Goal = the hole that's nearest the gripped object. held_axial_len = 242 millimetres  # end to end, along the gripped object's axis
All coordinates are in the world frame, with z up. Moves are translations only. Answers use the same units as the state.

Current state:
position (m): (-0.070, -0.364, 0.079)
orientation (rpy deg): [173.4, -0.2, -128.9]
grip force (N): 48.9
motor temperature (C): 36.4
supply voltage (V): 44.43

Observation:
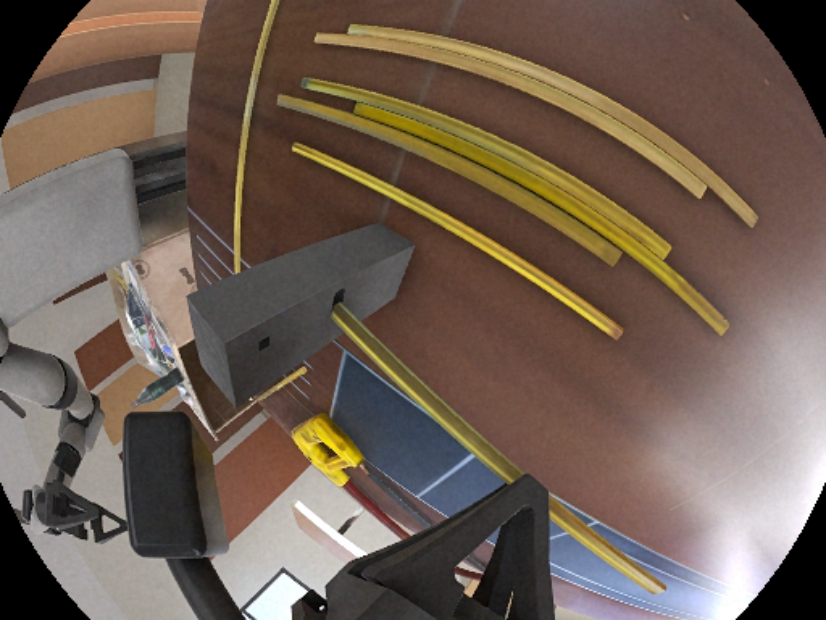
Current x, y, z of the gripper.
(-0.070, -0.364, 0.079)

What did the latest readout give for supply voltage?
44.43 V
